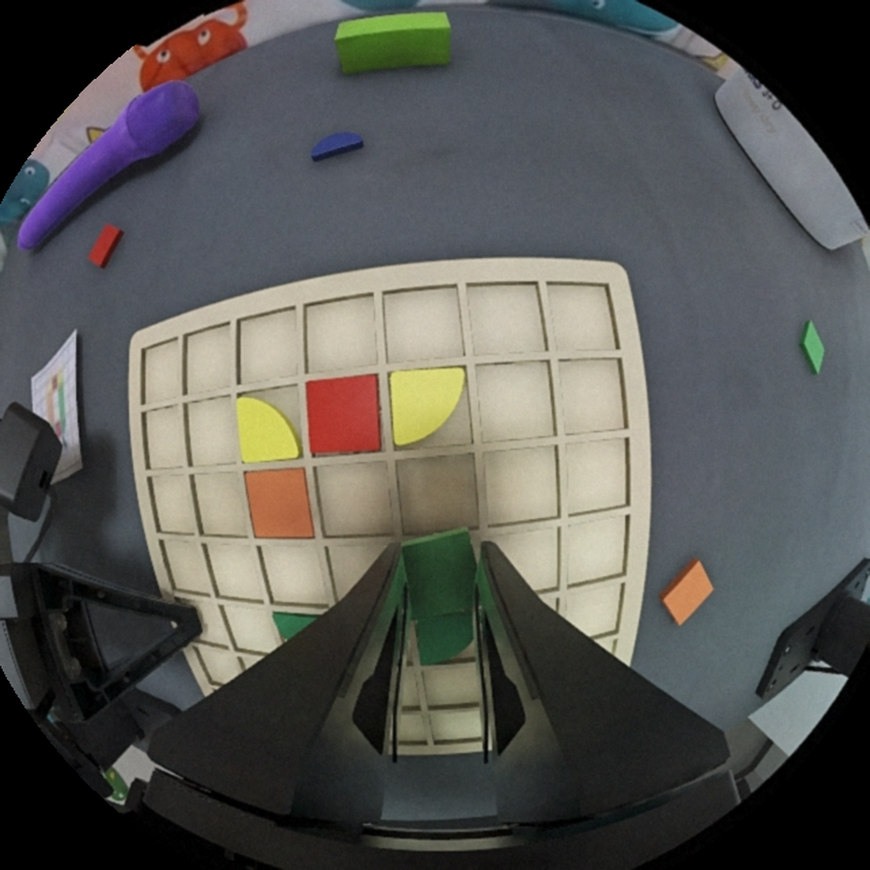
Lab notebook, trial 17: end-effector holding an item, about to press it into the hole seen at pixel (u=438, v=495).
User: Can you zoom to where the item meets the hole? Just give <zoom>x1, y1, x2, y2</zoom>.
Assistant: <zoom>330, 430, 630, 730</zoom>
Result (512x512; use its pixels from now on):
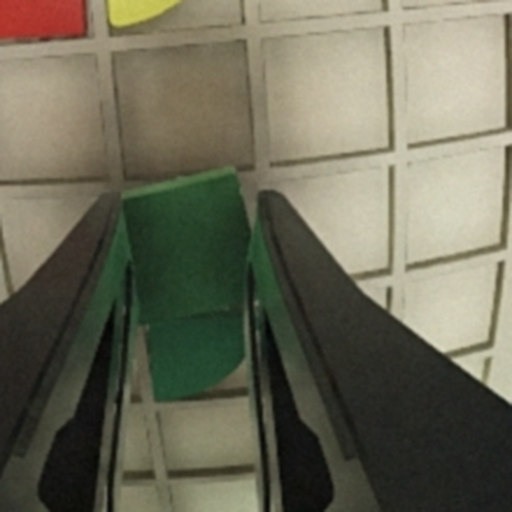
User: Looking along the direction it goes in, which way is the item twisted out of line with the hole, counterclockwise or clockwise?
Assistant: It's twisted 9.5° counterclockwise out of line.
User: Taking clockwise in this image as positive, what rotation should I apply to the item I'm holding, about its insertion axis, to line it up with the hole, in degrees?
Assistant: +9.5°
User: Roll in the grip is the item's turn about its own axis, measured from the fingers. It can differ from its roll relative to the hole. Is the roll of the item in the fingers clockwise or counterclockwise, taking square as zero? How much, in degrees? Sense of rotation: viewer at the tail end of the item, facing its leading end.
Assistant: 14.0° counterclockwise
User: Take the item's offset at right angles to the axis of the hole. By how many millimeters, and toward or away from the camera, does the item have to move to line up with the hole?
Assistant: 21.1 mm toward the camera.
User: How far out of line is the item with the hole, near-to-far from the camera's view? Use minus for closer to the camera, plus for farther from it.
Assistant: +21.1 mm
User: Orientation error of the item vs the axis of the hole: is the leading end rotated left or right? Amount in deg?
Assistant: 0.5° right
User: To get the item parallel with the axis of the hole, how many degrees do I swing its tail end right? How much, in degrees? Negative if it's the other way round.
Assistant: 0.5
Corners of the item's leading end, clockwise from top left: [94, 196], [234, 163], [265, 285], [133, 314]
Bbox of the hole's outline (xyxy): [110, 40, 255, 180]
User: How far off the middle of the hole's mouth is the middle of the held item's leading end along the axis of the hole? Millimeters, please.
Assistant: Can't tell exactly when looking along the axis: about 7 to 19 mm. A side view would settle it.
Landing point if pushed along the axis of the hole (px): [182, 211]
